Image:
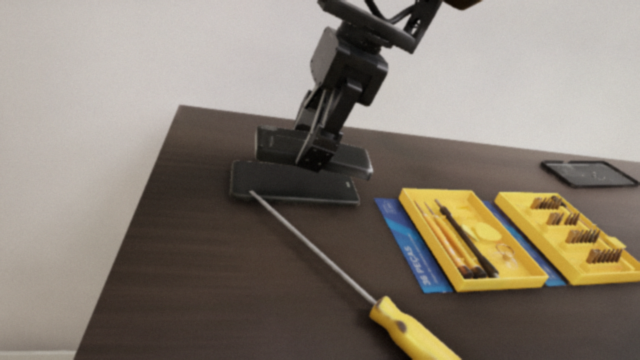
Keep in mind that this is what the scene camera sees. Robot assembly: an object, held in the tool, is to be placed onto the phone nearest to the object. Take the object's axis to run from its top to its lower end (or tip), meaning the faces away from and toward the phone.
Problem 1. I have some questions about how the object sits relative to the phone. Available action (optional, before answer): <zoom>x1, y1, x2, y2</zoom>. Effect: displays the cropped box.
<zoom>180, 30, 470, 320</zoom>
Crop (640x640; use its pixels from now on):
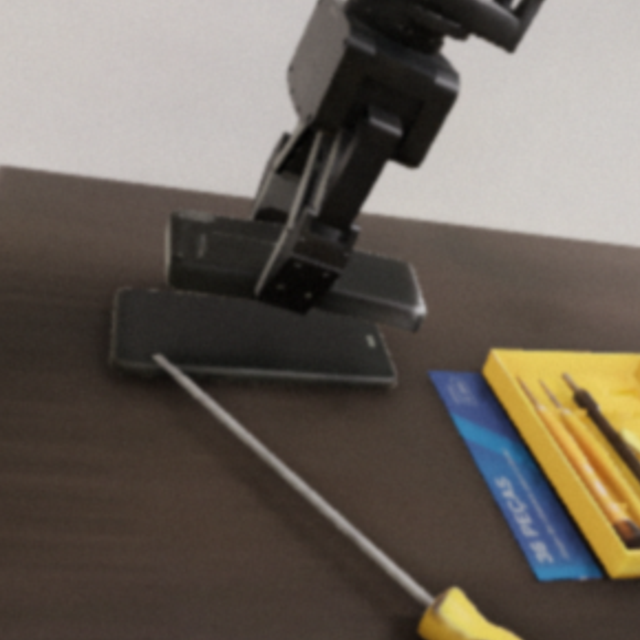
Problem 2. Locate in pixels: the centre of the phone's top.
(254, 332)
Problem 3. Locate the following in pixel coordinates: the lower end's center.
(290, 280)
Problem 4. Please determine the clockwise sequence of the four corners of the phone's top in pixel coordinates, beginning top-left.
(116, 285), (372, 307), (400, 381), (110, 362)
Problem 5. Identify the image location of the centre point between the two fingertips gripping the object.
(270, 274)
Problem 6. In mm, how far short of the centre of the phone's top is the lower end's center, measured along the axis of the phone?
35.8 mm
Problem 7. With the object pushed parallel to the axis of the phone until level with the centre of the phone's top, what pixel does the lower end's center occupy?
(278, 337)
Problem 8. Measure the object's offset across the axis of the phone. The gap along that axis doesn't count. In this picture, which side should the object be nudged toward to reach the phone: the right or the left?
It should be nudged toward the left.
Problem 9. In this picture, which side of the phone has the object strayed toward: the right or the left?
It has strayed toward the right.
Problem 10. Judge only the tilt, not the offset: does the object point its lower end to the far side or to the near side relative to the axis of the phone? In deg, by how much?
1.2 degrees to the near side
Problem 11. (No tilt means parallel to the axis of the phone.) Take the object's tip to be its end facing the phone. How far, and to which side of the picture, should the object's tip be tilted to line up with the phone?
2.6° to the right
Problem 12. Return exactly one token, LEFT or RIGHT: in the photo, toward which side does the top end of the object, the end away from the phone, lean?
RIGHT
